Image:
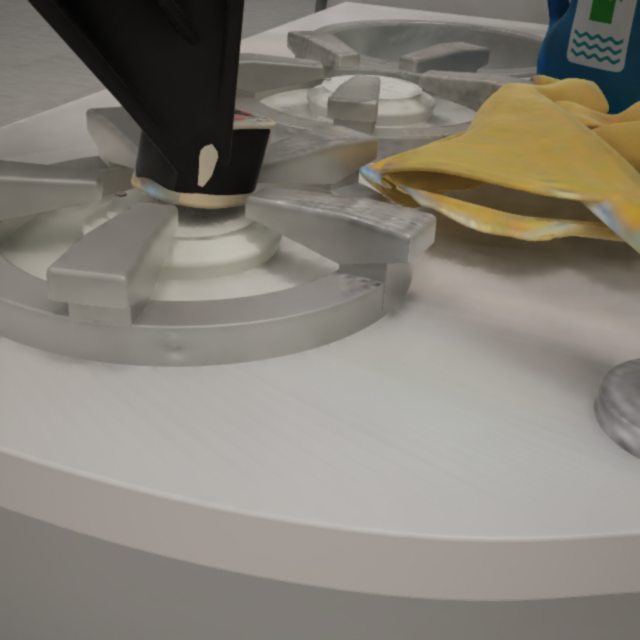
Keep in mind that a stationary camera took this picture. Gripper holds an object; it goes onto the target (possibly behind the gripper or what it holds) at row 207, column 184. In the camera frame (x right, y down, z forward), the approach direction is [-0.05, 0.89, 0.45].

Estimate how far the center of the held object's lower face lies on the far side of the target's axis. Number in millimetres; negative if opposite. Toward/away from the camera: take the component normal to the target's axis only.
-1.1

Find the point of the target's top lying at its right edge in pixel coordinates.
(261, 207)

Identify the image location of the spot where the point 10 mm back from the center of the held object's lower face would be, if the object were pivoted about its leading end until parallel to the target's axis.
(190, 159)

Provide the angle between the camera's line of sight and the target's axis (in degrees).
70 degrees

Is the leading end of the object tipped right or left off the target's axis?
Left

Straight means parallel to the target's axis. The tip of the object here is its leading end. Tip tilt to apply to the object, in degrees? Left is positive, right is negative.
-7°

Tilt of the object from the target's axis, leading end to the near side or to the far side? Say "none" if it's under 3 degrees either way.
Near side

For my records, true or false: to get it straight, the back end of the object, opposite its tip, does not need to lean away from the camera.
True

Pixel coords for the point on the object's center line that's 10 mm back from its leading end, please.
(194, 158)

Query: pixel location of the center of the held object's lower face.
(190, 194)

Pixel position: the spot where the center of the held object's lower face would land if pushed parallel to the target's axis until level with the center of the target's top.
(190, 208)

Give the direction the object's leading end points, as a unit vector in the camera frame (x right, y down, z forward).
[-0.16, 0.93, 0.33]
